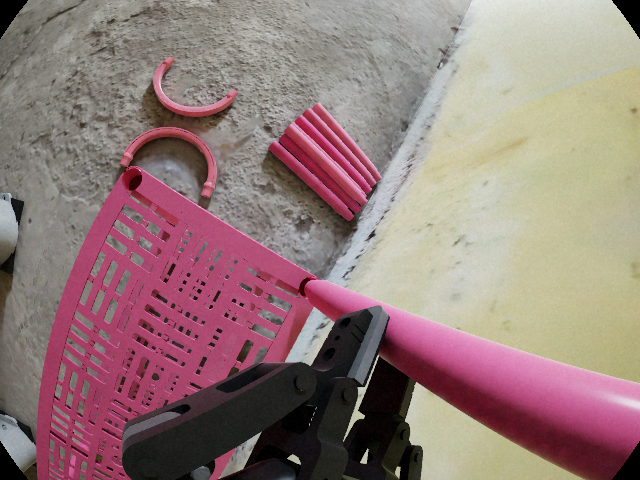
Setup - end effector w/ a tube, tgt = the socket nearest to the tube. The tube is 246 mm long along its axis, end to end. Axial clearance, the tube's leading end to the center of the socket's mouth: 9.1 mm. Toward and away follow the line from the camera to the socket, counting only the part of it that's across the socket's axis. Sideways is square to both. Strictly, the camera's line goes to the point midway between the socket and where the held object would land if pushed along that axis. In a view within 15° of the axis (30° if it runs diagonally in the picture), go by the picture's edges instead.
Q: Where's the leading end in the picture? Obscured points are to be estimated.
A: (313, 289)

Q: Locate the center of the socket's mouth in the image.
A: (309, 288)

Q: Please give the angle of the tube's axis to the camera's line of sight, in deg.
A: 19°

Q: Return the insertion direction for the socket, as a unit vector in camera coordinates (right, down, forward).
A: [-0.37, 0.06, 0.93]

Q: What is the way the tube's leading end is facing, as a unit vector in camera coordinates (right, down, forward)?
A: [-0.31, 0.01, 0.95]

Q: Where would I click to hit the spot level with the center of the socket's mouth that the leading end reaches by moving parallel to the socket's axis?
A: (310, 288)

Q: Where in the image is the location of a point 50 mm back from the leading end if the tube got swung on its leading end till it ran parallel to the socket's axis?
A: (336, 296)

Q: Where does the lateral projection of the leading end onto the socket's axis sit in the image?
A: (312, 289)

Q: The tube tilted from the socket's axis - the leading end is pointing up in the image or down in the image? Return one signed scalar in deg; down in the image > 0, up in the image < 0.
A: -4

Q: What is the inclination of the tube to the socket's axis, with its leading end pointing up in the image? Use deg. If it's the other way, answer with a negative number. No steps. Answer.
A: +4

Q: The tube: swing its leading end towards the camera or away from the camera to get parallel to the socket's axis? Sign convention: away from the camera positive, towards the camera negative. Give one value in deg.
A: -2

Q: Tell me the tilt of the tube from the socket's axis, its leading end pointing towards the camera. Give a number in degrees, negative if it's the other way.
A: -2

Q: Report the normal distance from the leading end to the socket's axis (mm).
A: 0.6 mm
